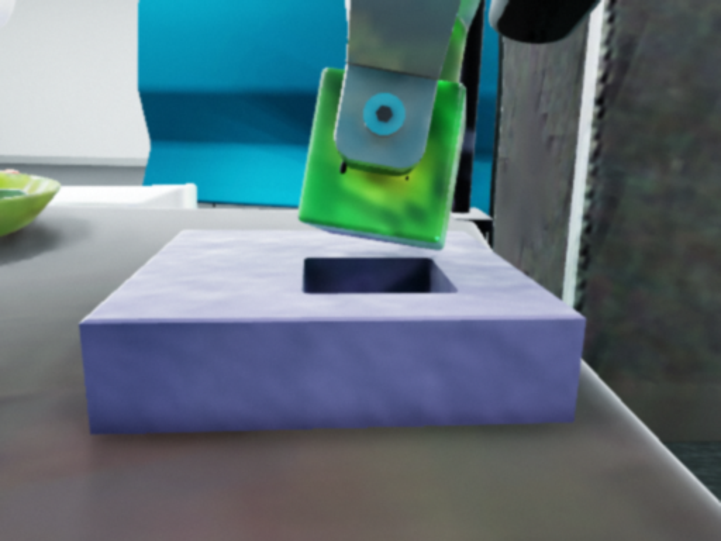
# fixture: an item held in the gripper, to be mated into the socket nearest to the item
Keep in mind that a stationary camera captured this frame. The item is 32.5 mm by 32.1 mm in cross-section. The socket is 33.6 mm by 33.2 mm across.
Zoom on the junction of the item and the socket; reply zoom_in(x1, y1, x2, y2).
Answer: zoom_in(140, 120, 460, 440)
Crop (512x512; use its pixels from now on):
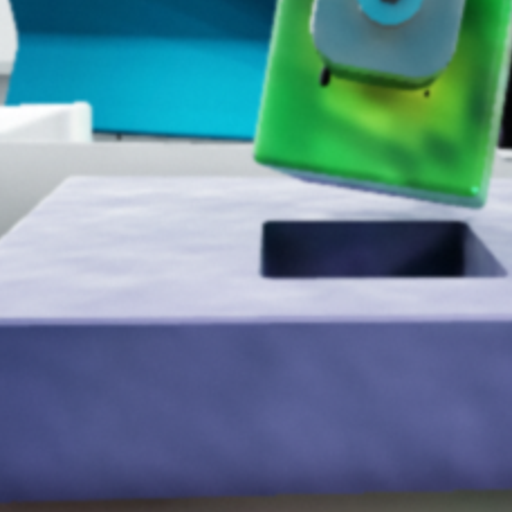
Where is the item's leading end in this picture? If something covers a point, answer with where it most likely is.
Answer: x=376, y=189
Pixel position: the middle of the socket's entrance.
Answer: x=374, y=246
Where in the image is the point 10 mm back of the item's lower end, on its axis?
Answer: x=388, y=124
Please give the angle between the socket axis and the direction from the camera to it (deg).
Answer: 76 degrees
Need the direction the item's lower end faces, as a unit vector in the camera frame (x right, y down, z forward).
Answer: [-0.17, 0.99, 0.00]
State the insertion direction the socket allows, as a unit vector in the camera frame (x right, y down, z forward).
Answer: [-0.02, 0.97, 0.25]
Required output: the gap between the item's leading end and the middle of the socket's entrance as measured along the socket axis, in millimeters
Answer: 7.2 mm
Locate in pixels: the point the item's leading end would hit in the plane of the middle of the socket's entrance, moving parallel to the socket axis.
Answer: x=375, y=235
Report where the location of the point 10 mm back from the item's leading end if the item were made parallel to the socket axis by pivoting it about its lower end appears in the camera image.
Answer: x=378, y=123
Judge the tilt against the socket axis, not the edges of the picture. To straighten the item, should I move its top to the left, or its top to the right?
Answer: Top to the left
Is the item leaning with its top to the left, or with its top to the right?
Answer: Top to the right
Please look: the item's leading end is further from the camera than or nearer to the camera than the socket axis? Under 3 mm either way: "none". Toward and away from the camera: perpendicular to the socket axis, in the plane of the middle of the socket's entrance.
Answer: Further
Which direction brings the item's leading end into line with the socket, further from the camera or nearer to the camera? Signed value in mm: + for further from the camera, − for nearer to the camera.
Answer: -6.7
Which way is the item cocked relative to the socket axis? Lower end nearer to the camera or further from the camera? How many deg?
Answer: Nearer, 14 degrees
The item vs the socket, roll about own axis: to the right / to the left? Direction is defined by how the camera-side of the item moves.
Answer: Left
